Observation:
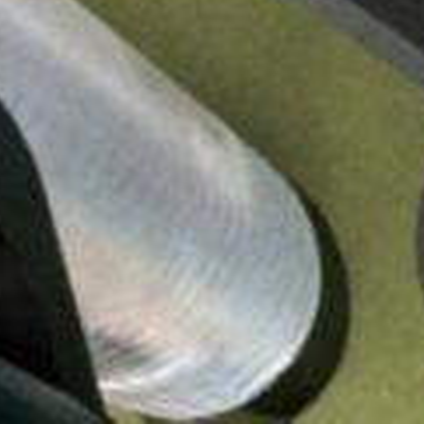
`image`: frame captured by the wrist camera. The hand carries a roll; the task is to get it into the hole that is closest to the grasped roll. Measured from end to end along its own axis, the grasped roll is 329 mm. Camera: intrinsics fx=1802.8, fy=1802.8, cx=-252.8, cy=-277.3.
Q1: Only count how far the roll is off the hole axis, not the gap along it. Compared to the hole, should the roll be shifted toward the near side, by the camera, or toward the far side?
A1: Toward the far side, 1 mm.
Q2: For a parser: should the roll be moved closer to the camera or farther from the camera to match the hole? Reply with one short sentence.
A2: It should be moved farther from the camera.
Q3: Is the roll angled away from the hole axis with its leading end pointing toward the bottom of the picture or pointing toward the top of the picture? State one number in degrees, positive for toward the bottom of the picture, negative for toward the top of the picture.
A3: +16
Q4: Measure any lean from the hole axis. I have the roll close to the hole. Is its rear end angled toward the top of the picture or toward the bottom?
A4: Top
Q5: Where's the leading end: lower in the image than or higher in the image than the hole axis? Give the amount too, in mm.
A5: 2 mm higher
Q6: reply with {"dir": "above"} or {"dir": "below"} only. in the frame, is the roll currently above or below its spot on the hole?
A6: {"dir": "above"}
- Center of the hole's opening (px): (203, 290)
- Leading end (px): (188, 277)
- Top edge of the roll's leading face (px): (175, 144)
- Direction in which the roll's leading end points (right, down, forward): [0.57, 0.45, 0.69]
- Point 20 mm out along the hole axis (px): (139, 299)
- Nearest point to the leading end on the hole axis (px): (185, 292)
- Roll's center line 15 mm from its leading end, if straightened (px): (139, 284)
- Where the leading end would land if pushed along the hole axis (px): (206, 275)
